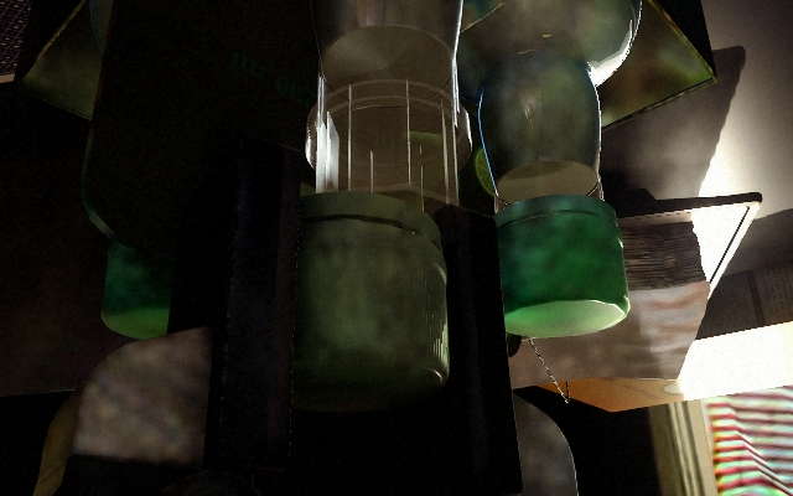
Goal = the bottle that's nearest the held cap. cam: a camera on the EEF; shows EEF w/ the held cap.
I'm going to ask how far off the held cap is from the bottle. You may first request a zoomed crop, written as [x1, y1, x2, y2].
[190, 60, 600, 470]
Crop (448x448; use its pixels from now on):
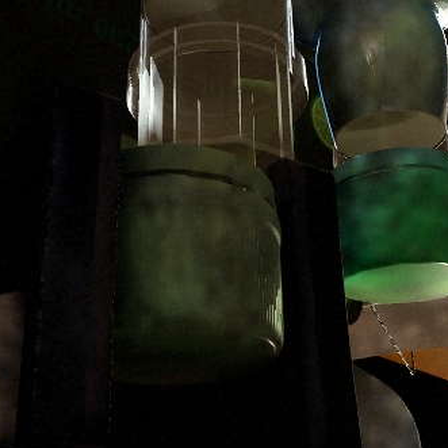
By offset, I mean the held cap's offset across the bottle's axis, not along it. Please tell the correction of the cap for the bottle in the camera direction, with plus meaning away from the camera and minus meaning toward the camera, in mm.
+3.5 mm
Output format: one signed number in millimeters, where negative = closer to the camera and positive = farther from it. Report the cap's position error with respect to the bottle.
-3.5
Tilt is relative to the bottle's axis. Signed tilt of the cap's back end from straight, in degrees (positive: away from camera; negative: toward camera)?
-4°
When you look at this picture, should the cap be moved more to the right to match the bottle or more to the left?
right
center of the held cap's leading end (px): [171, 197]
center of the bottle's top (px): [218, 173]
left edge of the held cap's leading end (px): [66, 198]
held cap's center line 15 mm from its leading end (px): [170, 314]
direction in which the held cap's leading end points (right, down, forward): [-0.03, -0.89, 0.46]
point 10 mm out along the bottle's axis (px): [219, 246]
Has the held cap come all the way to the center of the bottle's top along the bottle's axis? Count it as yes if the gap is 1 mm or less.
no
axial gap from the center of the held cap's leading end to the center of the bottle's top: 4.9 mm
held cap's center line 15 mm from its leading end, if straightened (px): [169, 317]
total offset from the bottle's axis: 6.9 mm
